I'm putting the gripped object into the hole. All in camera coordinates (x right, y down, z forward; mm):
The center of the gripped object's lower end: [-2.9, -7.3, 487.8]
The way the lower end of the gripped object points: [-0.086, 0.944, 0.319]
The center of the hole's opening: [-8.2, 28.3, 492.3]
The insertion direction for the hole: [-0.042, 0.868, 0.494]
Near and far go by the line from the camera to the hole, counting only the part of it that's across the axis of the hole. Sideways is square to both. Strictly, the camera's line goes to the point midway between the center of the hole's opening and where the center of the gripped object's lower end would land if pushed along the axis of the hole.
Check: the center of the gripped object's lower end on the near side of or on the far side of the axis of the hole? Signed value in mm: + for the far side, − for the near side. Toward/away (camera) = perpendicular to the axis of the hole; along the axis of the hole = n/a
13.8

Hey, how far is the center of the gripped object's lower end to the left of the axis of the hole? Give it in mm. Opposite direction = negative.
-3.7

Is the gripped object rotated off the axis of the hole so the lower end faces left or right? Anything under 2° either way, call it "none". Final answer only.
left

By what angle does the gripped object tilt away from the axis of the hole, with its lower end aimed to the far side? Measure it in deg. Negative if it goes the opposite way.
-11
